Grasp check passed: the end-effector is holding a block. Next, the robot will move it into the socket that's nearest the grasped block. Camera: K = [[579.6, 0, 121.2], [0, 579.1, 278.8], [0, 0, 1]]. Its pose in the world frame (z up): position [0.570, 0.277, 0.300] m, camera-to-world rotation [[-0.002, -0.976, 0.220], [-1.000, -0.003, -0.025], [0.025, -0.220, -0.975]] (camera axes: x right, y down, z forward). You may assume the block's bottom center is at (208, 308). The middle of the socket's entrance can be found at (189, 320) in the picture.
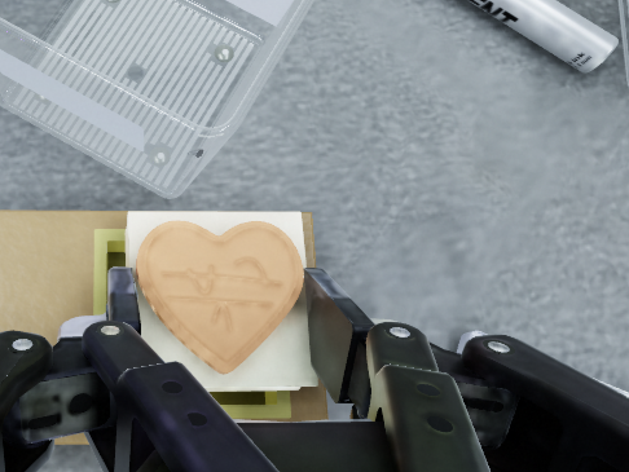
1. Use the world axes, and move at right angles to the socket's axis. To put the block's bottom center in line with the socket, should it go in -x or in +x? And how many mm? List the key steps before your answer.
Move right ≈ -5.7 mm, along [0.00, -1.00, 0.00]
Move down in the image ≈ 3.5 mm, along [-1.00, 0.00, 0.00]
x: -5.7 × 0.0 + 3.5 × -1.0 = -3.5 mm
=> 3.5 mm -x
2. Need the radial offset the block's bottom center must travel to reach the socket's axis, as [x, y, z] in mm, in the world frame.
[-3.5, 5.7, 0.0]
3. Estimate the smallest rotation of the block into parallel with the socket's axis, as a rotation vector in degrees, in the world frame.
[-1, -2, 0]
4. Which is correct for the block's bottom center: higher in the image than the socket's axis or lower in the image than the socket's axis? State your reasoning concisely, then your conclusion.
Bottom at (208, 308), socket at (189, 320)
Gap along the axis ≈ 1.9 mm
Pushed straight in, it lands at (207, 309)
Its miss has a component of 11.0 px up in the image
Scale that way ≈ 3.16 px/mm
Offset = 11.0 / 3.16 = 3.5 mm
=> Higher
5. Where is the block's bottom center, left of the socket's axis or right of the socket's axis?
Right
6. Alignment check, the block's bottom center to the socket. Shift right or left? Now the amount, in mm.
5.7 mm left
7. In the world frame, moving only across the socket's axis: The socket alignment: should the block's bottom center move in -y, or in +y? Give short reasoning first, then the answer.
Move right ≈ -5.7 mm, along [0.00, -1.00, 0.00]
Move down in the image ≈ 3.5 mm, along [-1.00, 0.00, 0.00]
y: -5.7 × -1.0 + 3.5 × 0.0 = 5.7 mm
=> +y
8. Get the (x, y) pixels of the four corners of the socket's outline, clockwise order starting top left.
(106, 240), (267, 241), (277, 404), (106, 405)
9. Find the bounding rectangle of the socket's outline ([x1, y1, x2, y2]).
[106, 240, 277, 405]
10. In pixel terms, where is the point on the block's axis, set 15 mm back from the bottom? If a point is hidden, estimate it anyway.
(218, 297)
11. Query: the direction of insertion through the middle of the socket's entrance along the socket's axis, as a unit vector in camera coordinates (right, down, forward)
[-0.03, 0.22, 0.98]
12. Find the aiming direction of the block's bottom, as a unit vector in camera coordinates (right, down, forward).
[-0.04, 0.26, 0.97]
